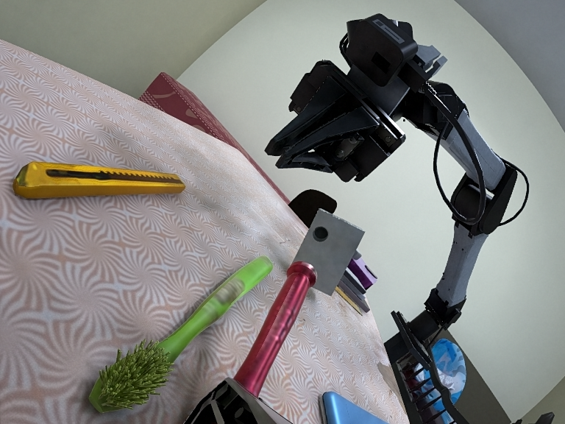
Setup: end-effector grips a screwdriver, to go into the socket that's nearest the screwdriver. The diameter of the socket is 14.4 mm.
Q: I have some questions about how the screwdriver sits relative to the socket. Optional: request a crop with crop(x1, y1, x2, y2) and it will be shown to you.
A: crop(220, 180, 380, 340)
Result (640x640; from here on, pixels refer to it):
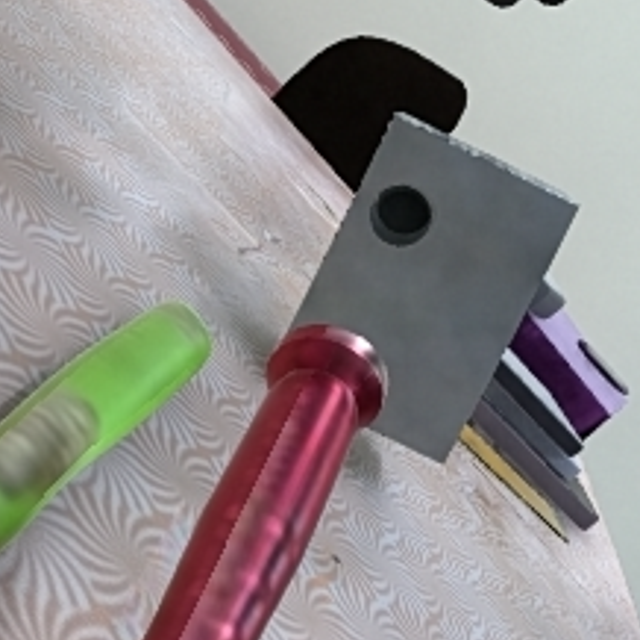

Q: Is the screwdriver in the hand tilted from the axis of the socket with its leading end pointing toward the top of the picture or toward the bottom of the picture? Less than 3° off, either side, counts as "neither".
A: up

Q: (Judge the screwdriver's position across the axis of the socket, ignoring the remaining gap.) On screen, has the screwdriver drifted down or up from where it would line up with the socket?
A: Down

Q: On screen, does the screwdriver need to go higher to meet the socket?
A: Yes

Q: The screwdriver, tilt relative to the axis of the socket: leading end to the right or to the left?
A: right

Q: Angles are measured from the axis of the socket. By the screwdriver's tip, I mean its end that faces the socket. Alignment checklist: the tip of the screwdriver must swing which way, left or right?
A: left
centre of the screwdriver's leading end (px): (332, 368)
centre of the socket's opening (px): (400, 216)
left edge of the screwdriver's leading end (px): (275, 360)
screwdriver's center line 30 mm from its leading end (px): (241, 557)
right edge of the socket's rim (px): (431, 216)
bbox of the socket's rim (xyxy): [369, 185, 431, 246]
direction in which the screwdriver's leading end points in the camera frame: [0.34, -0.42, 0.84]
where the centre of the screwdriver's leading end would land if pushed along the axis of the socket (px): (395, 226)
